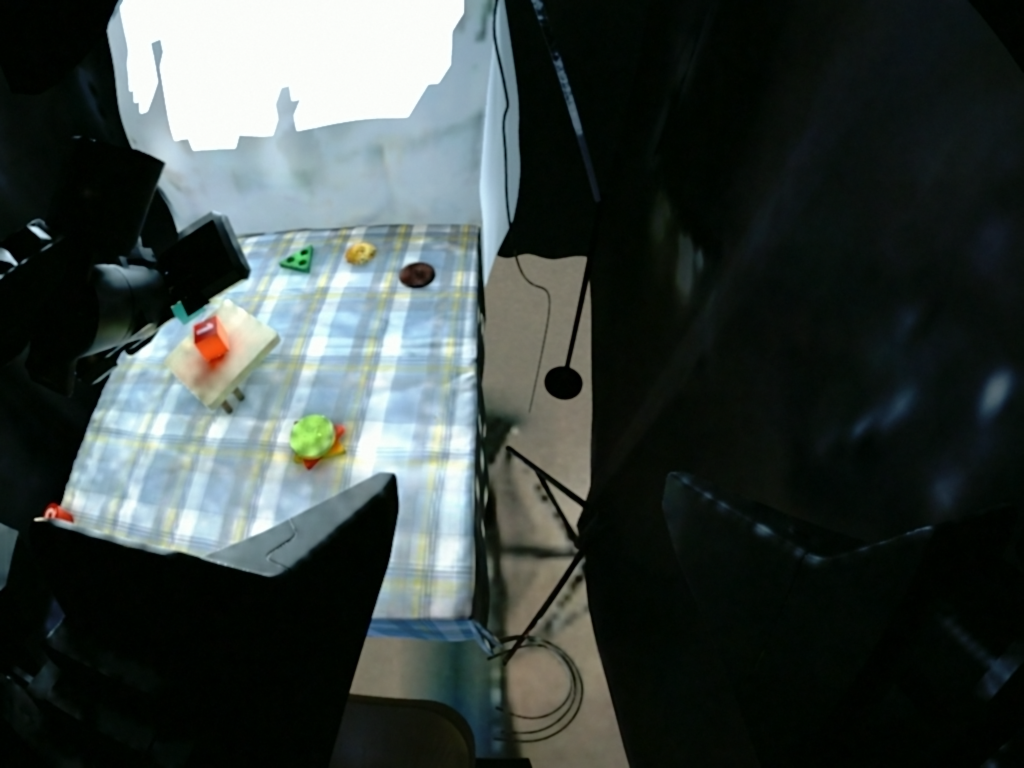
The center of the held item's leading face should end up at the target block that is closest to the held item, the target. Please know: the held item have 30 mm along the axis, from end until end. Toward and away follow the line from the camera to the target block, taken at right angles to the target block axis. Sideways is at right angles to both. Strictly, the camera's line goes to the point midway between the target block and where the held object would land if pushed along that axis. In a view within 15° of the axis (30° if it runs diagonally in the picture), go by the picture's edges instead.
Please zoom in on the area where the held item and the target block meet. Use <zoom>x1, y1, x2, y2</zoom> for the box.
<zoom>140, 270, 240, 370</zoom>
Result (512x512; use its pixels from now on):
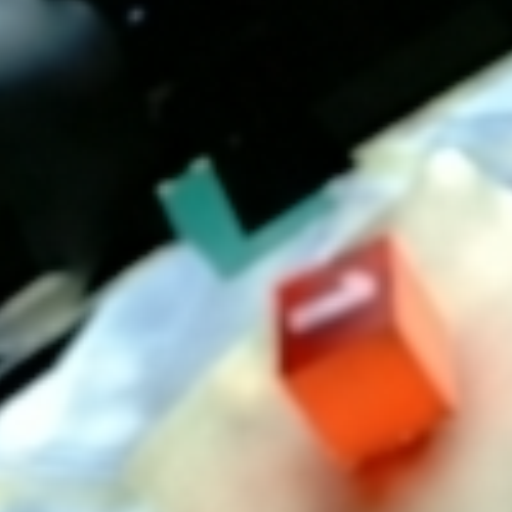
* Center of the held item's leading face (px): [278, 199]
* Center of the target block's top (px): [332, 302]
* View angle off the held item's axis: 57 deg
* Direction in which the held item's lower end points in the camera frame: [0.09, 0.48, 0.87]
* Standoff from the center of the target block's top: 27.2 mm
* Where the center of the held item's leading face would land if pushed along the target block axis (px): [335, 290]
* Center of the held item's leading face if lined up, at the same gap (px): [274, 212]
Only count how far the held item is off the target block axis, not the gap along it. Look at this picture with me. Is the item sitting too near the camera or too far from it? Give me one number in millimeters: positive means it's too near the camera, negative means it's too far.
-3.0 mm
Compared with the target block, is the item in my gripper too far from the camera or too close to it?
It's too far from the camera.
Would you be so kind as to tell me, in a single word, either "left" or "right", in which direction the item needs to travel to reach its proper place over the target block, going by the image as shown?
left
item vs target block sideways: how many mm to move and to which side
1.9 mm, left
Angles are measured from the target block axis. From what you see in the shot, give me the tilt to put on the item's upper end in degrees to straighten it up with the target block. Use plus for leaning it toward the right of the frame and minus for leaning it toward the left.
9°
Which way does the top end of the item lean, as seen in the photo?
Left
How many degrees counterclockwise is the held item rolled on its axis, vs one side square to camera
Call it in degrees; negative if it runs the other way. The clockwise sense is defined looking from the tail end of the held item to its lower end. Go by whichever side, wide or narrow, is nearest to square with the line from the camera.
-22
